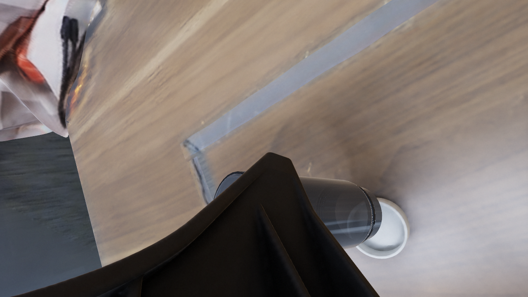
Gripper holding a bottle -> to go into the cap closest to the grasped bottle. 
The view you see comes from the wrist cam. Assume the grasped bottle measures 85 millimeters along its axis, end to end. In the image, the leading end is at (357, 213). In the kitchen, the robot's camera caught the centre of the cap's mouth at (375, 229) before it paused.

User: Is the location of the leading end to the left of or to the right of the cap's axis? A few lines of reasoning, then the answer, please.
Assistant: Leading end at (357, 213), cap at (375, 229)
Gap along the axis ≈ 17.1 mm
Pushed straight in, it lands at (364, 207)
Its miss has a component of 11.2 px to the left
Scale that way ≈ 1.7 px/mm
Offset = 11.2 / 1.7 = 6.6 mm
So: Left
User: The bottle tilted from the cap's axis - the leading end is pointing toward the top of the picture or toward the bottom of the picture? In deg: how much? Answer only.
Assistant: Down, 9°
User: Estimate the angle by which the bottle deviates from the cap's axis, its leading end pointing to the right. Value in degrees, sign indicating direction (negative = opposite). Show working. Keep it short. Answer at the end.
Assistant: Leading end at (357, 213)
30 mm back along its center line: (323, 214)
If it were straight, that would be at (339, 226)
The difference has a component of 17.6 px to the left
At about 1.97 px/mm, that's 17.6 / 1.97 = 8.9 mm
Its rear end leans asin(8.9 / 30) = 17° that way, so its leading end points to the right
So: +17
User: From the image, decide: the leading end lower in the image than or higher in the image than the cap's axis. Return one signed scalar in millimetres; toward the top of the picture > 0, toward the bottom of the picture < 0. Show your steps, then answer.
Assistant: Leading end at (357, 213), cap at (375, 229)
Gap along the axis ≈ 17.1 mm
Pushed straight in, it lands at (364, 207)
Its miss has a component of 21.0 px toward the top of the picture
Scale that way ≈ 1.61 px/mm
Offset = 21.0 / 1.61 = 13.0 mm
So: +13.0
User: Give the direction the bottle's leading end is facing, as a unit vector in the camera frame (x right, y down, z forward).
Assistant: [0.76, 0.12, 0.64]
